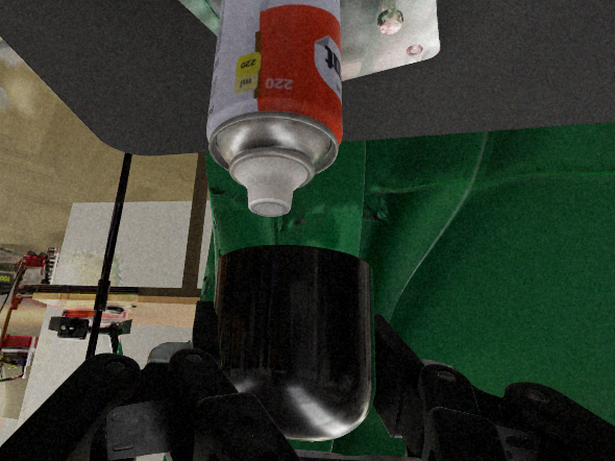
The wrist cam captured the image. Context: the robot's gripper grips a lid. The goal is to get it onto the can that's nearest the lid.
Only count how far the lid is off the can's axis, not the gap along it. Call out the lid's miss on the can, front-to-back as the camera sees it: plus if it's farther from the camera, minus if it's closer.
+2.4 mm
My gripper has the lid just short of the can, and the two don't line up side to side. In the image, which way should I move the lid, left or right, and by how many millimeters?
Left, 9.1 mm
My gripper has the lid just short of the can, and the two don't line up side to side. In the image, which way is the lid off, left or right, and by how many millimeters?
Right, 9.1 mm
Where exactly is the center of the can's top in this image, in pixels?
(269, 209)
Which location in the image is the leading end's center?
(292, 269)
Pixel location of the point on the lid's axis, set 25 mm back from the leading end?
(290, 343)
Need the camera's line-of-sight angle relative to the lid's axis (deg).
73.8
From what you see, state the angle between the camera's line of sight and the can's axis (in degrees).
67.1
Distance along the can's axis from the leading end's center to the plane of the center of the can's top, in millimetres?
21.5 mm
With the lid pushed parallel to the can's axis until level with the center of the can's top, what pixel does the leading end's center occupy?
(294, 213)
